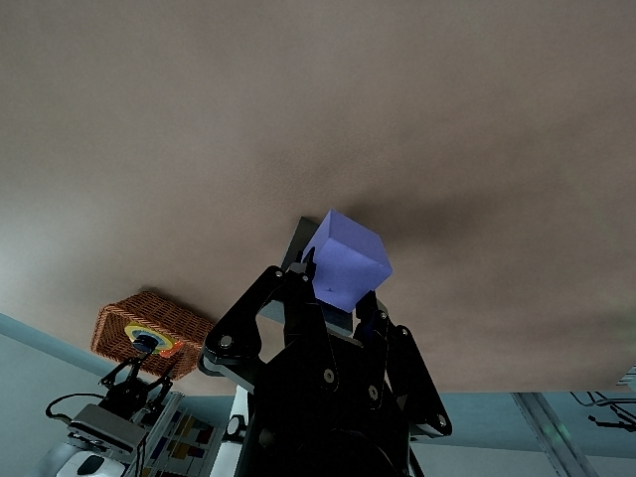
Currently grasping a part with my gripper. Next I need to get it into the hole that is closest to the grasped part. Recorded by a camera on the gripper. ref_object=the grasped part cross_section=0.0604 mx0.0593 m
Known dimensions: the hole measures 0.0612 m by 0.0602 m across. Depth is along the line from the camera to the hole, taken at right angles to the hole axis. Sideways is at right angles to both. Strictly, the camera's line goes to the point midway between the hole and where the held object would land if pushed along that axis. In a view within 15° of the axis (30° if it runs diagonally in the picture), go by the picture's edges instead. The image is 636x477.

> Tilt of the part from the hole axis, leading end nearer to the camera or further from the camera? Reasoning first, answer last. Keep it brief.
Leading end at (324, 279)
50 mm back along its center line: (351, 246)
If it were straight, that would be at (350, 247)
The difference has a component of 2.0 px further from the camera
At about 0.53 px/mm, that's 2.0 / 0.53 = 3.8 mm
Its tail end leans asin(3.8 / 50) = 4° that way, so its leading end points nearer to the camera
=> nearer
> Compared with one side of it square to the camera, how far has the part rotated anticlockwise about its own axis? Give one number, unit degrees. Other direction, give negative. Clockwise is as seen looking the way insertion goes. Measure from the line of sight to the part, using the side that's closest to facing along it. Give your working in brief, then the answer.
Across its leading end, its midline runs from (299, 267) to (348, 290)
Square to the camera, that would run from (302, 261) to (346, 298)
So it's rolled about 23° anticlockwise
=> 23
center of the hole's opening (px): (318, 279)
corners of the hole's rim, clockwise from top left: (298, 250), (343, 271), (343, 315), (285, 290)
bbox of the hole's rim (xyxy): [285, 250, 343, 315]
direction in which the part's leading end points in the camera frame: [-0.49, 0.73, 0.48]
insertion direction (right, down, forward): [-0.46, 0.70, 0.55]
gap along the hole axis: 4.1 mm
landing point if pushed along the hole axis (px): (322, 281)
